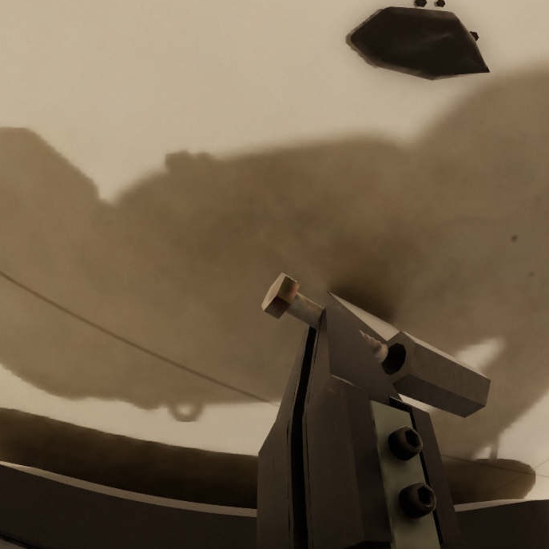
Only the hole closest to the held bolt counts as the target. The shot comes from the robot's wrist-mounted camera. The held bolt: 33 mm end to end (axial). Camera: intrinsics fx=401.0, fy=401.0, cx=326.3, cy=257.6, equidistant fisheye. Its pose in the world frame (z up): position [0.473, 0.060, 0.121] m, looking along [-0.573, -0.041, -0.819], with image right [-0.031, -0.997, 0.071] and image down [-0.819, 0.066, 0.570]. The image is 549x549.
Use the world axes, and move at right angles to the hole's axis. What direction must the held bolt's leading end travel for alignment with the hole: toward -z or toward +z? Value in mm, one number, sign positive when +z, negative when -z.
-0.2
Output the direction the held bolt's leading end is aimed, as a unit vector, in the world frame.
[-0.61, -0.78, 0.14]
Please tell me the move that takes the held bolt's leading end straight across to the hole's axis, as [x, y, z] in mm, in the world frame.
[0.2, -0.2, -0.2]
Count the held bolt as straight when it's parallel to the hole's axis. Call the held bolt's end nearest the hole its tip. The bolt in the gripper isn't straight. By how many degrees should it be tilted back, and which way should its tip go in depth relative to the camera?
7°, tip away from the camera
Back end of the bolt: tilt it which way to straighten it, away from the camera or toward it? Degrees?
Toward the camera, 7°
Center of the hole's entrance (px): (393, 358)
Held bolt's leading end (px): (382, 355)
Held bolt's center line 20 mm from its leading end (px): (319, 319)
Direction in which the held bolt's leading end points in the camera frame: [0.81, 0.52, 0.27]
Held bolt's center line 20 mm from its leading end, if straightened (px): (320, 326)
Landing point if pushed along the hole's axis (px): (393, 360)
